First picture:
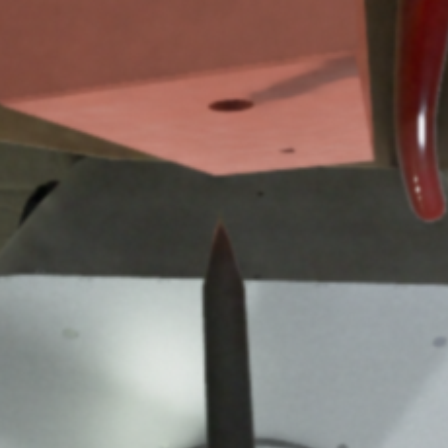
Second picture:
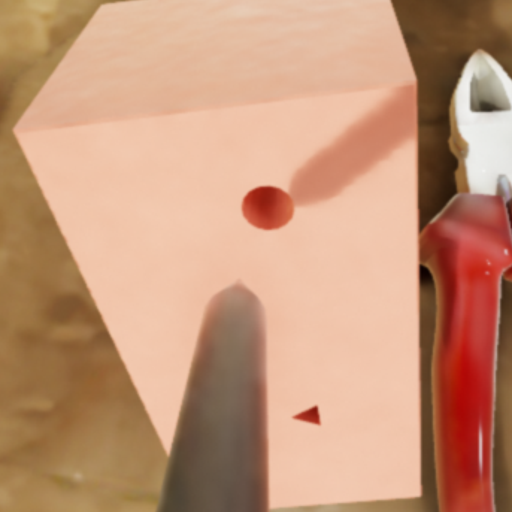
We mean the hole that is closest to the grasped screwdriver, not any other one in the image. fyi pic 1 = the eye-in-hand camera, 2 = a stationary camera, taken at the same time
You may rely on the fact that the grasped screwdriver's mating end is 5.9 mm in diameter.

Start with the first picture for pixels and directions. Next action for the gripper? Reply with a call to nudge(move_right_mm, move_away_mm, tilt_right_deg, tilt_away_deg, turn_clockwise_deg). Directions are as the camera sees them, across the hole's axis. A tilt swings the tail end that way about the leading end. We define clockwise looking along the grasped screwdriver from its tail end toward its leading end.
nudge(2.7, 0.7, 0, 22, 0)
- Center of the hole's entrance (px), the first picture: (231, 105)
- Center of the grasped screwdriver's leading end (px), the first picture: (219, 209)
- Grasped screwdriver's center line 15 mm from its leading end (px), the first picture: (224, 309)
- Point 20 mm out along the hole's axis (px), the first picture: (240, 239)
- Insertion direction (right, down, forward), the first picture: [-0.07, -1.00, 0.01]
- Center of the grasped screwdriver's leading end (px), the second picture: (239, 278)
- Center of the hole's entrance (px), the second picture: (268, 208)
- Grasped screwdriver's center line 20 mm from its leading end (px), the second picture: (231, 355)
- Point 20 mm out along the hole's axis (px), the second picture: (261, 313)
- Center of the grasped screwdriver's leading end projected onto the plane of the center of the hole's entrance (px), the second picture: (247, 201)
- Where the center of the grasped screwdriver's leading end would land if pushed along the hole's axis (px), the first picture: (212, 105)

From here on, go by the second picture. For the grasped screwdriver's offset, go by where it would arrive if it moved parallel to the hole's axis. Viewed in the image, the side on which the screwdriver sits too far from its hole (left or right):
Left

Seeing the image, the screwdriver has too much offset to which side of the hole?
The left
